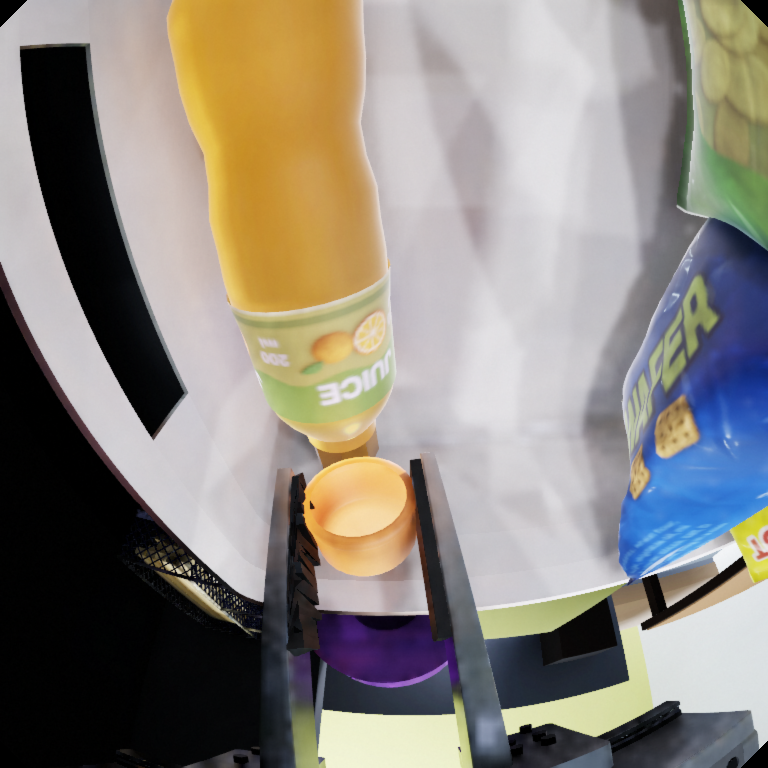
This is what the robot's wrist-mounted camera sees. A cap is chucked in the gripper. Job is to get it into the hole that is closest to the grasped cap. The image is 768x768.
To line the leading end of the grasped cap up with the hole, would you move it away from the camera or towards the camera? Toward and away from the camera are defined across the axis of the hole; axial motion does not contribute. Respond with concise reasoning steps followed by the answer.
Leading end at (367, 535), hole at (385, 595)
Gap along the axis ≈ 53.4 mm
Pushed straight in, it lands at (382, 591)
Its miss has a component of 4.7 px away from the camera
Scale that way ≈ 2.12 px/mm
Offset = 4.7 / 2.12 = 2.2 mm
So: Towards
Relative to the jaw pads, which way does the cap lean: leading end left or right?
Right
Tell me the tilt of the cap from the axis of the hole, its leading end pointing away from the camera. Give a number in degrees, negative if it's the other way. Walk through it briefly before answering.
Leading end at (367, 535)
10 mm back along its center line: (362, 516)
If it were straight, that would be at (363, 519)
The difference has a component of 3.4 px away from the camera
At about 2.97 px/mm, that's 3.4 / 2.97 = 1.1 mm
Its tail end leans asin(1.1 / 10) = 6° that way, so its leading end points towards the camera
So: -6
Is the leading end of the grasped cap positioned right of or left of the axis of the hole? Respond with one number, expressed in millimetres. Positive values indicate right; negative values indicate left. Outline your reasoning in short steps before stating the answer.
Leading end at (367, 535), hole at (385, 595)
Gap along the axis ≈ 53.4 mm
Pushed straight in, it lands at (382, 591)
Its miss has a component of 1.5 px left
Scale that way ≈ 2.36 px/mm
Offset = 1.5 / 2.36 = 0.6 mm
So: -0.6
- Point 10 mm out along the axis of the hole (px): (383, 588)
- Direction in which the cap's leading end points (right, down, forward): [0.11, 0.84, 0.53]
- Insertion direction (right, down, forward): [0.08, 0.78, 0.62]
